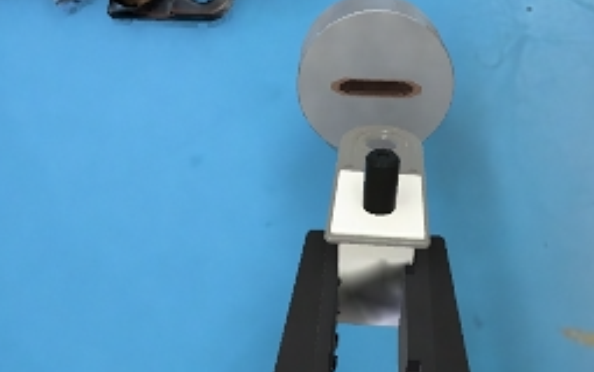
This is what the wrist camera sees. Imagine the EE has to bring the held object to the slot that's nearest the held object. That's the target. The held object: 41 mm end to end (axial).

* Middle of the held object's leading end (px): [382, 126]
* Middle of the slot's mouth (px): [376, 88]
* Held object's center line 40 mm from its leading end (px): [377, 240]
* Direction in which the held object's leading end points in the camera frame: [0.00, -0.49, 0.87]
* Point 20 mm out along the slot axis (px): [381, 121]
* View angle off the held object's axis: 27°
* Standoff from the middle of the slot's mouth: 23.1 mm
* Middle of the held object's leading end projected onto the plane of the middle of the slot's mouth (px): [376, 87]
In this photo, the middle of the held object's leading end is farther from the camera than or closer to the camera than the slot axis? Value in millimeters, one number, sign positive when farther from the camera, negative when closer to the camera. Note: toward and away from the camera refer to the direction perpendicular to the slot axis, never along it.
-0.3
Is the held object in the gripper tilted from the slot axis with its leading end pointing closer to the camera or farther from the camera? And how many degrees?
Closer, 1°
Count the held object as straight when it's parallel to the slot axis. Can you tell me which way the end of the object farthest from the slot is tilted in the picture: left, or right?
Left
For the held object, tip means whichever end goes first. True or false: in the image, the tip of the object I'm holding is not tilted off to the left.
True
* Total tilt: 5°
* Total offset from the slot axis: 0.3 mm
